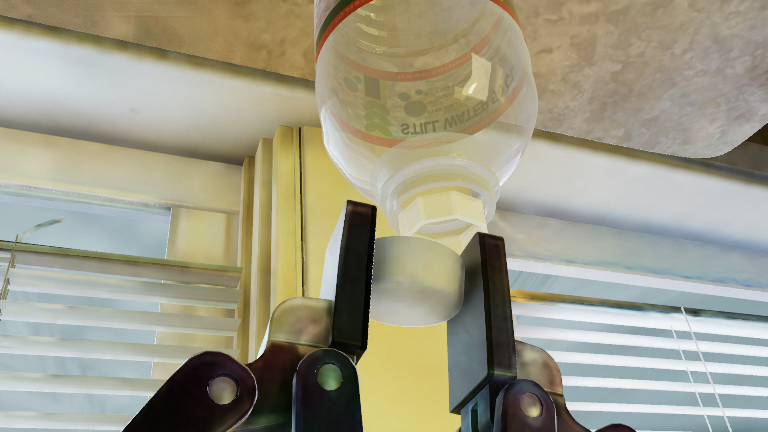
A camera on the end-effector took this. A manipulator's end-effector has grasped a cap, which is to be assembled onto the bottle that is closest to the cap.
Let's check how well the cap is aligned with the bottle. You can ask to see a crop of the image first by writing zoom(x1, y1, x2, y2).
zoom(260, 140, 550, 430)
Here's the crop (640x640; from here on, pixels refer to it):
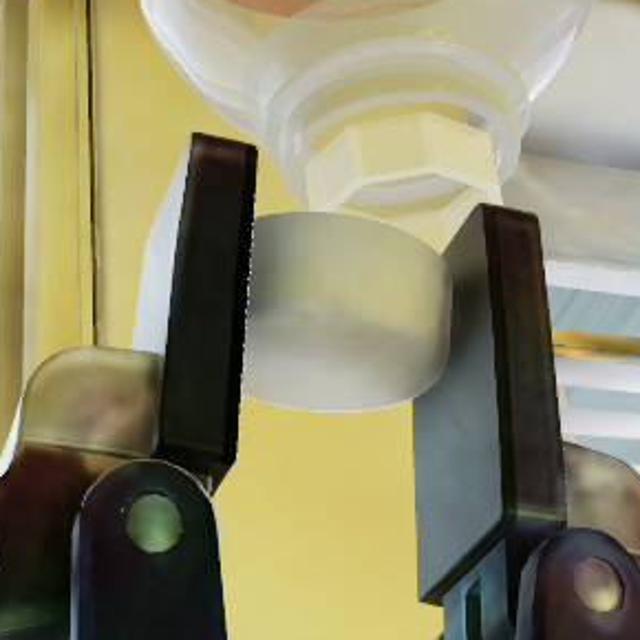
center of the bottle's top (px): [409, 223]
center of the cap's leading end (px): [324, 275]
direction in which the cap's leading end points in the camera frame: [0.09, -0.84, 0.54]
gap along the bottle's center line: 6.6 mm
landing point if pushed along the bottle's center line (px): [318, 225]
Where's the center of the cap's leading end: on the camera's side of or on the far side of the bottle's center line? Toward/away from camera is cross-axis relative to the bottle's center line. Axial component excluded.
camera's side
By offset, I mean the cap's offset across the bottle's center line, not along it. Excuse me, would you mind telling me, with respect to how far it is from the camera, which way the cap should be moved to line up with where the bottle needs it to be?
Farther from the camera
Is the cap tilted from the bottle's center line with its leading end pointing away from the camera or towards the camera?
towards
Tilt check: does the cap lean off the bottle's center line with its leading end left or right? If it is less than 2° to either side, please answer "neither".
right
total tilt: 9.4°
